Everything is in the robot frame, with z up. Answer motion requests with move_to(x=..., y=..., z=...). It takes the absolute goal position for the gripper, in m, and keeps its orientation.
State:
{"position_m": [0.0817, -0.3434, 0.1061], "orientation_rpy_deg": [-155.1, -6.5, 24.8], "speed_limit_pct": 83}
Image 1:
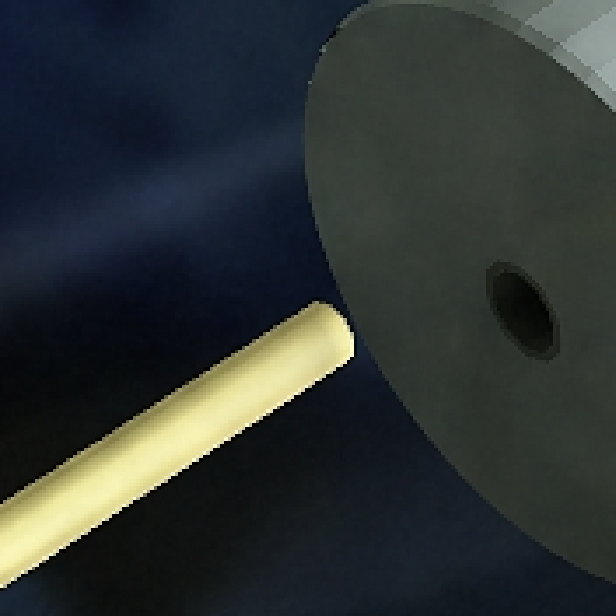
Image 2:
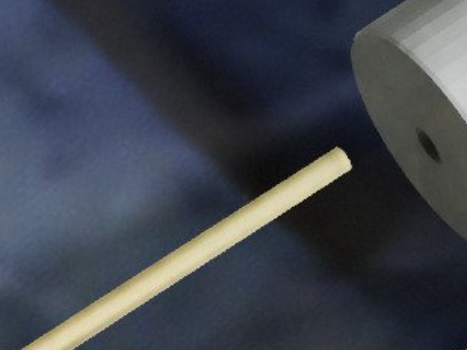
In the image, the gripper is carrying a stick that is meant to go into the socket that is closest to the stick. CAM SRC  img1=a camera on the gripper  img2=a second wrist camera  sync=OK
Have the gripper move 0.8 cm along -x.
move_to(x=0.0737, y=-0.3434, z=0.1061)

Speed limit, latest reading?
83%
